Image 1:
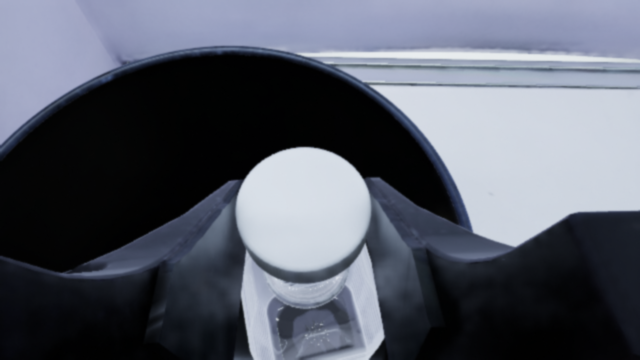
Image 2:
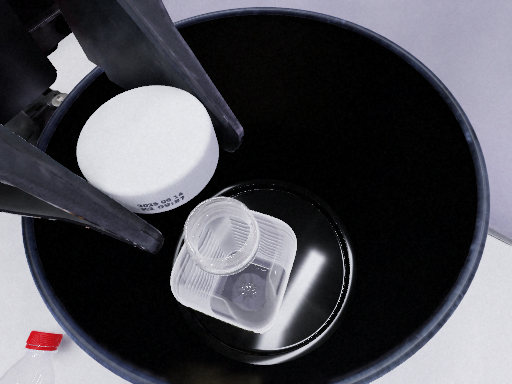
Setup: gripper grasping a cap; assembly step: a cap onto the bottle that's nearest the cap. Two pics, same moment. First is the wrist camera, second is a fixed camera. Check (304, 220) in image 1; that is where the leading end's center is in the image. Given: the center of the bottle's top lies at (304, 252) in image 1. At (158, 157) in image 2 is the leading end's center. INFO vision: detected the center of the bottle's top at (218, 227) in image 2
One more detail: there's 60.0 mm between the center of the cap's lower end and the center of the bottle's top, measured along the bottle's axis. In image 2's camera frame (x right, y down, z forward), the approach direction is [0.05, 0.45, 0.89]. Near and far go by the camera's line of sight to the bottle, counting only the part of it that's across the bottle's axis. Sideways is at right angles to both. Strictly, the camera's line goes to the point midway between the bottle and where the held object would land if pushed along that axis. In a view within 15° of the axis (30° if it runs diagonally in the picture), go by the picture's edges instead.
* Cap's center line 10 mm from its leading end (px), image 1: (303, 207)
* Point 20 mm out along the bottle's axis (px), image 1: (302, 236)
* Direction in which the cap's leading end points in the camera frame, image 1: [0.01, 0.46, 0.89]
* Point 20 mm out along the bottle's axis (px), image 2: (211, 211)
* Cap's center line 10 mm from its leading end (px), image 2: (146, 138)
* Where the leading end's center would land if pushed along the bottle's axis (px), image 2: (199, 222)
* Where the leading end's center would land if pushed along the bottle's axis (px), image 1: (311, 273)

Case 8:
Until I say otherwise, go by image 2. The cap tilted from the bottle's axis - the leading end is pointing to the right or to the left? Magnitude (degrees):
0 degrees

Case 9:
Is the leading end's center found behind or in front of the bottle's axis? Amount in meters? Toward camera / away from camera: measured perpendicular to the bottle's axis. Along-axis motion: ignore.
0.0074 m behind

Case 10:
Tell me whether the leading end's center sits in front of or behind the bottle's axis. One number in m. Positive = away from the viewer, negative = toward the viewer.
0.0074
